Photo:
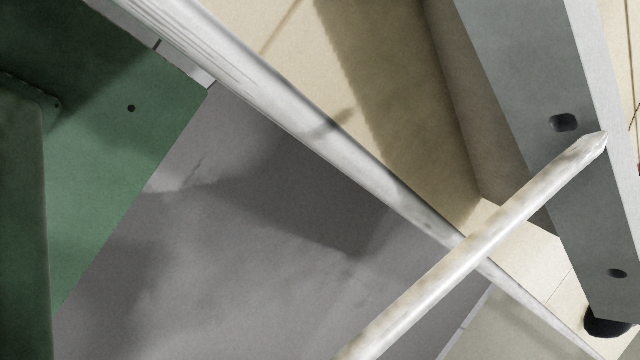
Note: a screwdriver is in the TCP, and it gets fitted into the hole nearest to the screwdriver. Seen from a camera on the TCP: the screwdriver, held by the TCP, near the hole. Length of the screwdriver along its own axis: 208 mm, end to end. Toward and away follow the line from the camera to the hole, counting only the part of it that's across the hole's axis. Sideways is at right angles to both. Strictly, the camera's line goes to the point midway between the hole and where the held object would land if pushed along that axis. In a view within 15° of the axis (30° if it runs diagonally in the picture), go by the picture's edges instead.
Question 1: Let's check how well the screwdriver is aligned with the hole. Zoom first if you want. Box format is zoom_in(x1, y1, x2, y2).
zoom_in(500, 80, 640, 220)
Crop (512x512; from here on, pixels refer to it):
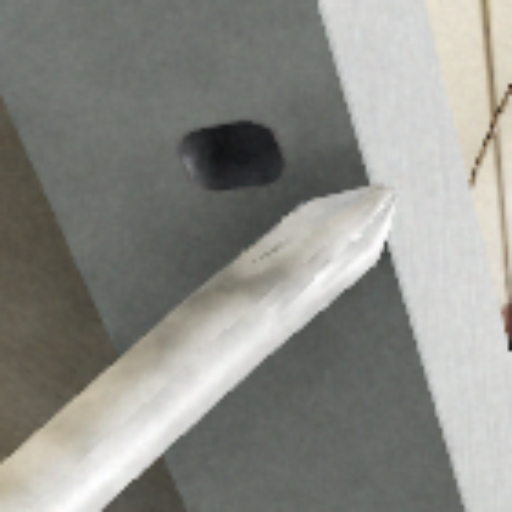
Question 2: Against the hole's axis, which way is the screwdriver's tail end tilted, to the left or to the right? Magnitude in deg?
27 deg left
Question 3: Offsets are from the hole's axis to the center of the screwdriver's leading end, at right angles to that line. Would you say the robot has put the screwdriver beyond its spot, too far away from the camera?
No
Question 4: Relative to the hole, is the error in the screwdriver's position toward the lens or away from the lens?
Toward the lens
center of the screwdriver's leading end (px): [387, 190]
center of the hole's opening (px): [231, 157]
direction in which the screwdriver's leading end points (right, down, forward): [0.78, -0.59, 0.21]
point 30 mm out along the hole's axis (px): [161, 490]
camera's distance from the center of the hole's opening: 11.9 cm
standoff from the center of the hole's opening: 4.6 mm
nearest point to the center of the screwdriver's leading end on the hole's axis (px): [222, 202]
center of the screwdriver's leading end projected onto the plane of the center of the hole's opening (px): [393, 143]
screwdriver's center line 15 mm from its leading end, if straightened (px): [365, 362]
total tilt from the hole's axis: 27 deg
